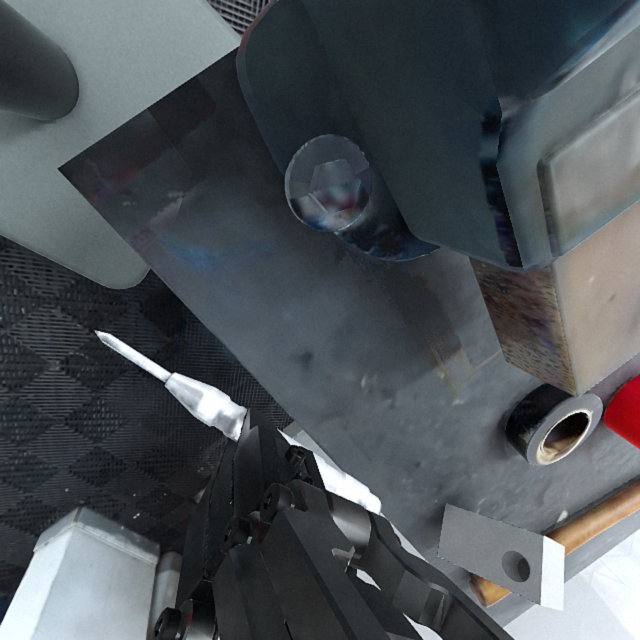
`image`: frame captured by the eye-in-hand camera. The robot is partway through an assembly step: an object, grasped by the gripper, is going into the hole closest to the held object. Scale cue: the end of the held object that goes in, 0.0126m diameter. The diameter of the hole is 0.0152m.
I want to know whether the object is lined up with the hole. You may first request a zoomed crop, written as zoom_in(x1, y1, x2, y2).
zoom_in(320, 350, 610, 640)
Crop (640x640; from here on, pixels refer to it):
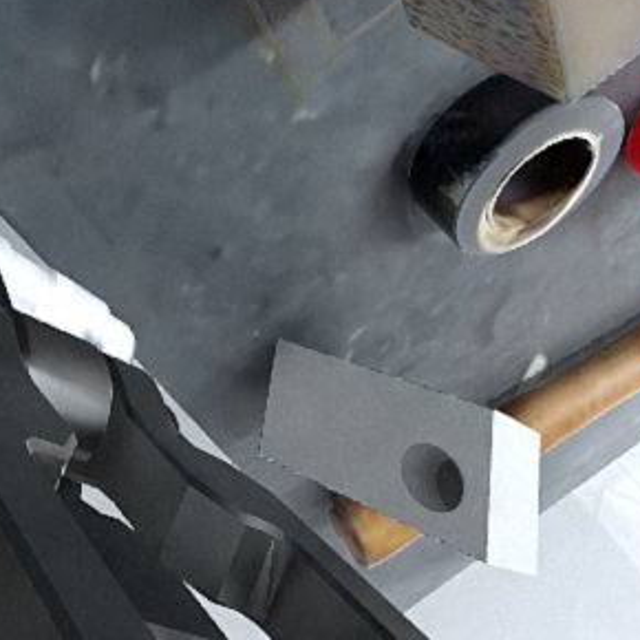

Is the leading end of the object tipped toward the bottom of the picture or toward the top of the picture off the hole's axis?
down

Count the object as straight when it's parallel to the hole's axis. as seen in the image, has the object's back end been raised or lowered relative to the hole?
it's been raised.

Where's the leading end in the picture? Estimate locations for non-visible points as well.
(122, 357)

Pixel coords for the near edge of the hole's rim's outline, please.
(463, 489)

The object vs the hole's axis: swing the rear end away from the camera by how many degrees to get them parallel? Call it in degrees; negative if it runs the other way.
-22

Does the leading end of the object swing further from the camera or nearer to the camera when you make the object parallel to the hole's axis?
further

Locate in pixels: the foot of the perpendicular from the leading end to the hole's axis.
(143, 370)

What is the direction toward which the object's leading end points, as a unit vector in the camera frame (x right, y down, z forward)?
[0.81, 0.57, 0.10]

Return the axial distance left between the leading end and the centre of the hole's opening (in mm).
129.9

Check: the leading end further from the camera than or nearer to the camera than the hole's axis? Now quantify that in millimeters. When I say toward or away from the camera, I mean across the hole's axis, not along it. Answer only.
5.1 mm further

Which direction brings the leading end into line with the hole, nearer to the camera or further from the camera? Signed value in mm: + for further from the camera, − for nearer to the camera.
-5.1

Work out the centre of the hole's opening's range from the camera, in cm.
26.6 cm

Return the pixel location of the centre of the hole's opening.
(431, 476)

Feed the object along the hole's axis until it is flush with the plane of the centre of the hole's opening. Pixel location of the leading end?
(411, 465)

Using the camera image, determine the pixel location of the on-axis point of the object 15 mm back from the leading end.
(56, 314)
